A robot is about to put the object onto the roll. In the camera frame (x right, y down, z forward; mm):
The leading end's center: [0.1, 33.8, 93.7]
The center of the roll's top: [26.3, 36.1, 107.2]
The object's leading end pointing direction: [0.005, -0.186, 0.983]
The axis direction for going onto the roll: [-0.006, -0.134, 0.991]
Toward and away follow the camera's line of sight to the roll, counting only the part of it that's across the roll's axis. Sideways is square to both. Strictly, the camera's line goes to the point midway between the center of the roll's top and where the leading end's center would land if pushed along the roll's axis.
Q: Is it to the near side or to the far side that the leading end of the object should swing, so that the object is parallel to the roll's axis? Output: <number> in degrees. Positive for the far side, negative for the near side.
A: 3

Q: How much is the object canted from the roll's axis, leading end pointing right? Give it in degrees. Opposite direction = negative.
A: 1

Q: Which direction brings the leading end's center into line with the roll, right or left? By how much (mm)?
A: 24.2 mm right

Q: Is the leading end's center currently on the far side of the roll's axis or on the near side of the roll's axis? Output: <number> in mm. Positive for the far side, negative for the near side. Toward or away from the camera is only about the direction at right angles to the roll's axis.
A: -11.1
